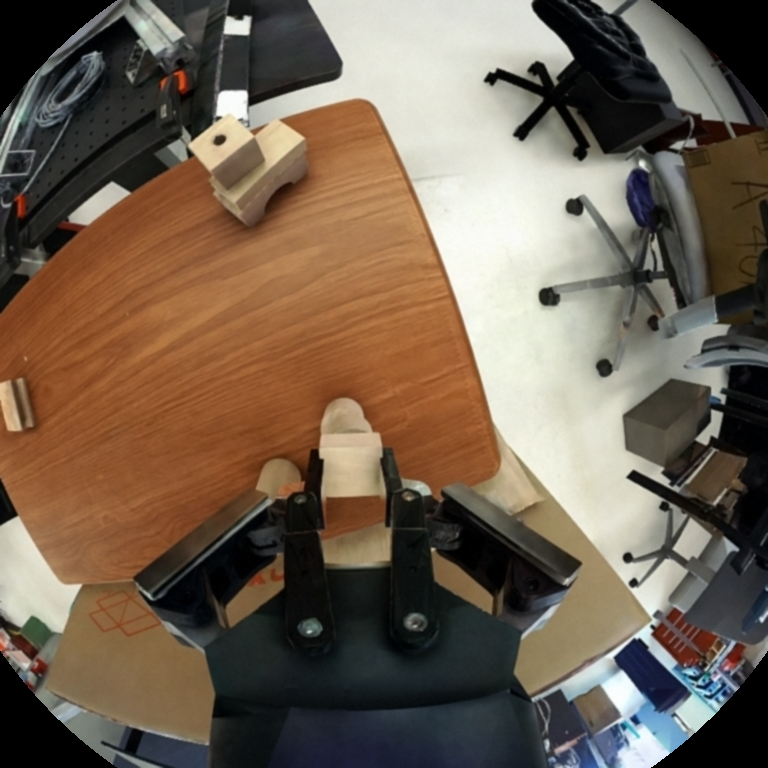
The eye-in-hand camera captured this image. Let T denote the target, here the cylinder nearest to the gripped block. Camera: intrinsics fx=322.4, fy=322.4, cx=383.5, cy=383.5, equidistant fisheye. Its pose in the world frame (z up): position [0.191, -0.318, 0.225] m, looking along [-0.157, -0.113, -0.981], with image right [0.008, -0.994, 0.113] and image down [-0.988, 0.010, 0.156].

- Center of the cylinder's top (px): [350, 452]
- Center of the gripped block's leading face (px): [351, 457]
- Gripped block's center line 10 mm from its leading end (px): [351, 468]
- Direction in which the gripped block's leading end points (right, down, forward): [-0.11, -0.31, 0.94]
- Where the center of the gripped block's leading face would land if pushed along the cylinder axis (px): [351, 452]
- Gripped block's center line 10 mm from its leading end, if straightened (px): [351, 465]
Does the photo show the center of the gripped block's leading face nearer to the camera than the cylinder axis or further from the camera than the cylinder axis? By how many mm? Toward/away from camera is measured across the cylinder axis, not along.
0.0 mm
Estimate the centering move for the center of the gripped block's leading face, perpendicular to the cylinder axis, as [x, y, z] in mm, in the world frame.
[-0.1, 0.1, 0.0]
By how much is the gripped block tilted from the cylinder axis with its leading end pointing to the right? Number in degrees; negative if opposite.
0
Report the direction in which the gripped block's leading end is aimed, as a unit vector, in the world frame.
[0.16, 0.00, -0.99]
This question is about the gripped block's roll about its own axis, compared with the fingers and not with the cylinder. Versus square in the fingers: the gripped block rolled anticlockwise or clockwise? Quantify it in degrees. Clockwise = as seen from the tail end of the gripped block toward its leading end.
Anticlockwise, 2 degrees
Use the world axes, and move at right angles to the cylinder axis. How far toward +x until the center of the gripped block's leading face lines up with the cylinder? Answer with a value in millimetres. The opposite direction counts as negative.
-0.1
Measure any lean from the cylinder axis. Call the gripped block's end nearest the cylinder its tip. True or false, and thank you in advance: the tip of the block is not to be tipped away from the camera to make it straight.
False
